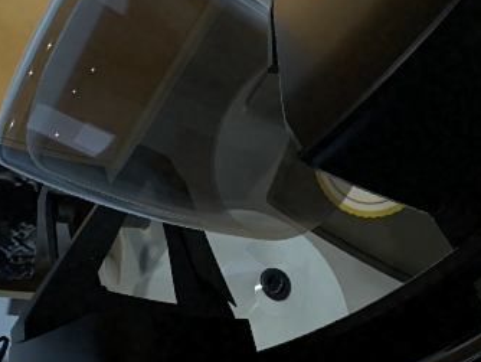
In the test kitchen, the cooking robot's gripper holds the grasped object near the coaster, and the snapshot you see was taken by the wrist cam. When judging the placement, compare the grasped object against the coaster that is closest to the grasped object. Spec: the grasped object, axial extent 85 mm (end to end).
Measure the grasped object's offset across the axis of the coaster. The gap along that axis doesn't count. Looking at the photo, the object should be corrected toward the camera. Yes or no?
No

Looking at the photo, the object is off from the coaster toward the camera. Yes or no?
Yes

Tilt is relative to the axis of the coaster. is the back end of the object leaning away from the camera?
yes

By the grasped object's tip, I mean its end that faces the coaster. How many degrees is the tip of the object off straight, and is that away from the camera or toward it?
5°, toward the camera

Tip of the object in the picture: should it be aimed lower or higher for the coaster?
higher
